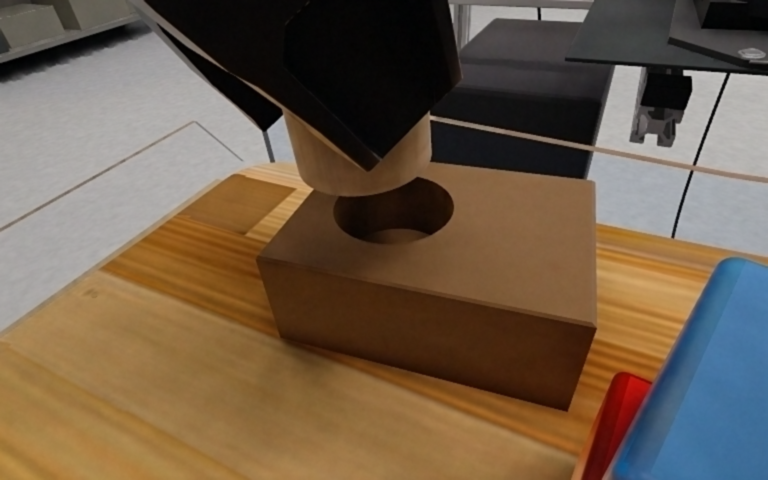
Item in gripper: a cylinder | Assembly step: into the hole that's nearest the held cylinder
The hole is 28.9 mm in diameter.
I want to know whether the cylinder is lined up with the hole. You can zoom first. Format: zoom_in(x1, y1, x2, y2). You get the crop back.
zoom_in(200, 80, 490, 370)
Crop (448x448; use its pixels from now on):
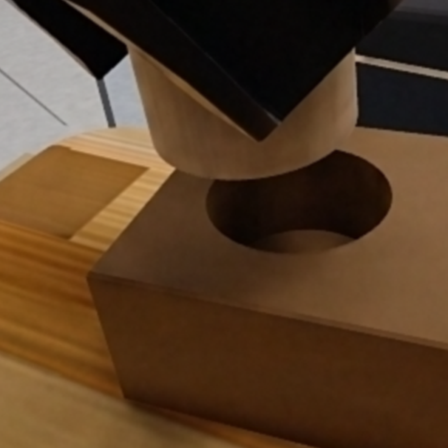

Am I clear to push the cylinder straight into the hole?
Not yet. Swing the cylinder's top 3 degrees right, pivoting on its bottom. Move the cylinder 5.5 mm right and 4.1 mm away from the camera. Then push it straight in.
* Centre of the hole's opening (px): (298,194)
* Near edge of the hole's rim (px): (305,253)
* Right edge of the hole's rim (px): (391,187)
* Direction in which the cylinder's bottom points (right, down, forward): [0.11, 0.77, 0.63]
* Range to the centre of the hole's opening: 10.9 cm
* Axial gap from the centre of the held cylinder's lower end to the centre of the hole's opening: 15.1 mm
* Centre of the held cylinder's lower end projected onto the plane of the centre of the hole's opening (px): (263,212)
